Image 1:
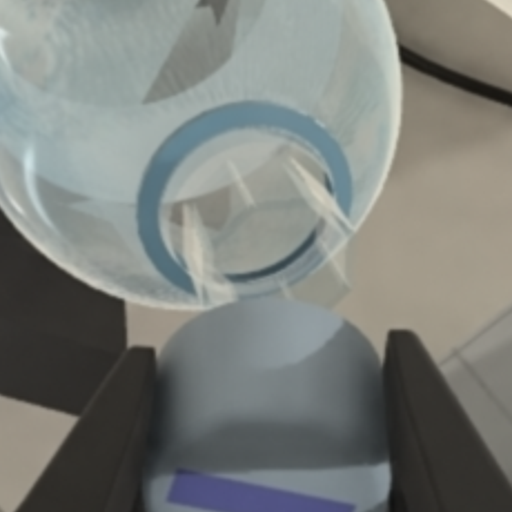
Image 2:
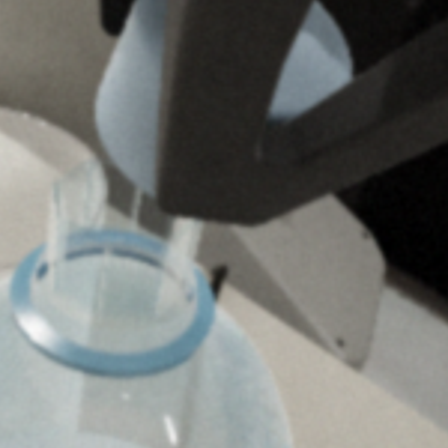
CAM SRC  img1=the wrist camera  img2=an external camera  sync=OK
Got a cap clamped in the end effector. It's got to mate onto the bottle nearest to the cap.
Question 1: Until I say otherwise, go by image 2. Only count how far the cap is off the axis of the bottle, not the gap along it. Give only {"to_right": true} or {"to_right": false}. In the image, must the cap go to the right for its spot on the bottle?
{"to_right": false}

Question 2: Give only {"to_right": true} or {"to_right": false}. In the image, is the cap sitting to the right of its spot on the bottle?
{"to_right": true}

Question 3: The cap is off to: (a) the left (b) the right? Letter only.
b

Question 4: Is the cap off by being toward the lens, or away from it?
Toward the lens, 3.1 mm.

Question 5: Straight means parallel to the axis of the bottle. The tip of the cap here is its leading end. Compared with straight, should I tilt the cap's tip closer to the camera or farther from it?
Closer to the camera.

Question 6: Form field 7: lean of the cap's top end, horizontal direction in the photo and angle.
Right, 11°

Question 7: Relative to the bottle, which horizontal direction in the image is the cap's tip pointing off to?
Left
